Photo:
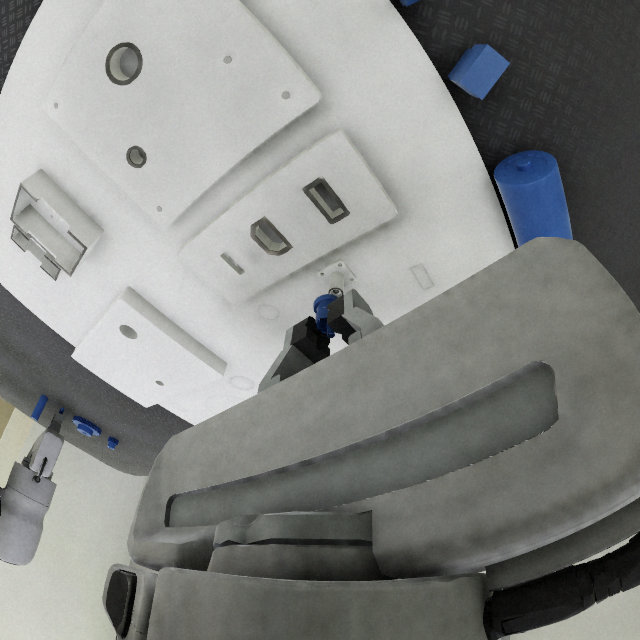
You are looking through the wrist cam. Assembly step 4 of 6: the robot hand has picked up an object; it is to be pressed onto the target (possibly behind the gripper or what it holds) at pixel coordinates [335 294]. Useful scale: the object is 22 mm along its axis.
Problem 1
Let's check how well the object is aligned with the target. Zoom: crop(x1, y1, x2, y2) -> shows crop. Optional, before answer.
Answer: crop(270, 260, 370, 360)
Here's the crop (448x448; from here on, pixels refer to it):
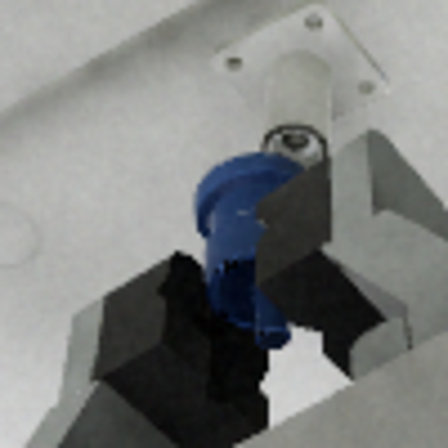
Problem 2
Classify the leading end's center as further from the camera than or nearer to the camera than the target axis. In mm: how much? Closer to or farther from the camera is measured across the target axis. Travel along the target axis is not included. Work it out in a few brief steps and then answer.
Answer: Leading end at [255, 196], target at [294, 152]
Gap along the axis ≈ 10.7 mm
Pushed straight on, it lands at [261, 136]
Its miss has a component of 13.1 px nearer to the camera
Scale that way ≈ 6.16 px/mm
Offset = 13.1 / 6.16 = 2.1 mm
Answer: 2.1 mm nearer
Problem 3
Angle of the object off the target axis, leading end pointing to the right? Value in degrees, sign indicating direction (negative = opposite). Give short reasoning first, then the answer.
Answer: Leading end at [255, 196]
20 mm back along its center line: [272, 325]
If it were straight, that would be at [242, 325]
The difference has a component of 29.8 px to the right
At about 9.4 px/mm, that's 29.8 / 9.4 = 3.2 mm
Its back end leans asin(3.2 / 20) = 9° that way, so its leading end points to the left
Answer: -9
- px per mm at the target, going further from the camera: 6.1
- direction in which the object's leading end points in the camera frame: [-0.07, -0.72, 0.69]
